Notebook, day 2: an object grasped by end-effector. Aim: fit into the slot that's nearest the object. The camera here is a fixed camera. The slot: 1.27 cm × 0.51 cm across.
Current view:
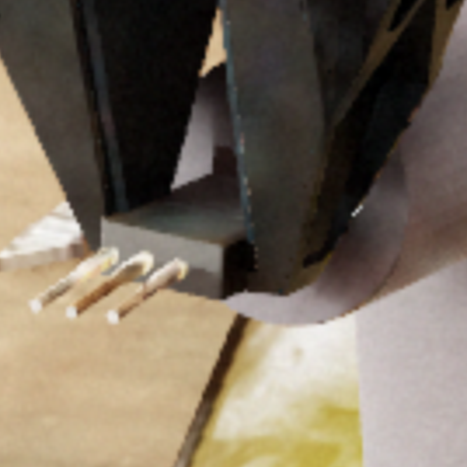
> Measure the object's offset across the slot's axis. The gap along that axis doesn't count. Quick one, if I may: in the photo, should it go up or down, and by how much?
Up, 1.4 mm
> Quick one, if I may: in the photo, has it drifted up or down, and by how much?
Down, 1.4 mm
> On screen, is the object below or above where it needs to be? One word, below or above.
below
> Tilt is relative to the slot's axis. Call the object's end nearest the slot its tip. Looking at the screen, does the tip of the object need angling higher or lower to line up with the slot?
Lower
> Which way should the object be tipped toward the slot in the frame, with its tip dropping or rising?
dropping
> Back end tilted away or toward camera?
away
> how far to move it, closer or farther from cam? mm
closer, 0.7 mm
